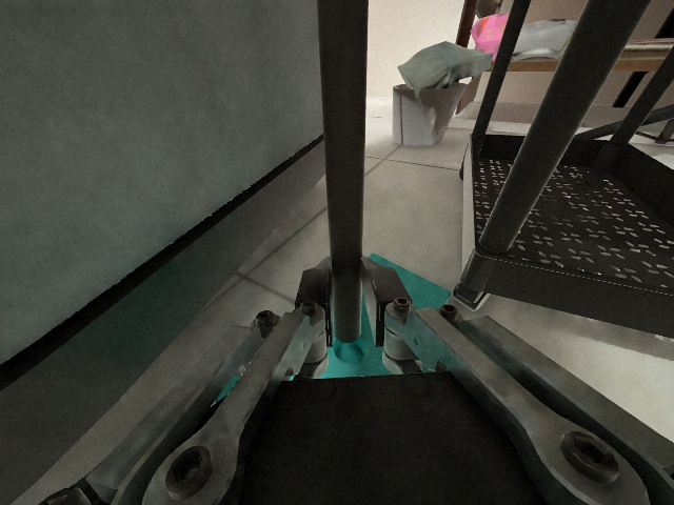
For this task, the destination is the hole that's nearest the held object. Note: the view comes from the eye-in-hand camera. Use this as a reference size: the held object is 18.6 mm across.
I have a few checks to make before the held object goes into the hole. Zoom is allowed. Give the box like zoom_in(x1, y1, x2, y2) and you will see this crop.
zoom_in(260, 230, 430, 400)
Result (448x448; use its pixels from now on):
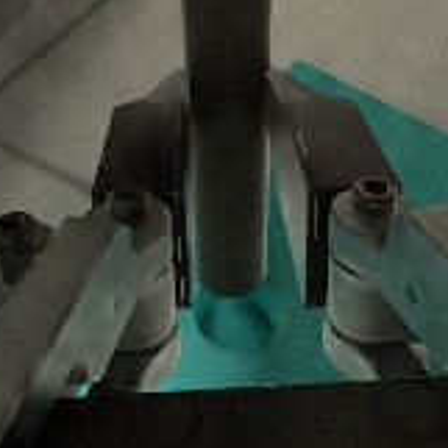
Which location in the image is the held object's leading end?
[230, 269]
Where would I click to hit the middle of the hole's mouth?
[234, 309]
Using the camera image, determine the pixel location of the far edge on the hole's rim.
[233, 270]
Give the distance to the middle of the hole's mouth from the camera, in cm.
17.8 cm
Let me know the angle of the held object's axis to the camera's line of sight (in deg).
43°
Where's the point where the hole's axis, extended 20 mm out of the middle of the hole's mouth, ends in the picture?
[233, 269]
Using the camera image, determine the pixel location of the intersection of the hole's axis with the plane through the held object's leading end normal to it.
[234, 285]
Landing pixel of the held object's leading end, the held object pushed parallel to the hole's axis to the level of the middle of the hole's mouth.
[230, 293]
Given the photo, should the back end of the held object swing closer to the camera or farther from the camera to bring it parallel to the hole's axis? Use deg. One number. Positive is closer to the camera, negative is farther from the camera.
13
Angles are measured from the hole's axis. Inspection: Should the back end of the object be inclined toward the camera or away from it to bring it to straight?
The back end should be inclined 13° toward the camera.
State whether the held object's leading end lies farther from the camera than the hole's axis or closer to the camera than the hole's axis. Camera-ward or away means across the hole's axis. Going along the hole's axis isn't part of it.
Farther
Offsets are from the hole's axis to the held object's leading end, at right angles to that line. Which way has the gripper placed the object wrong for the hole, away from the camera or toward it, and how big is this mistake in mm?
Away from the camera, 4.4 mm.
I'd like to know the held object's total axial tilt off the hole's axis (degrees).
13°
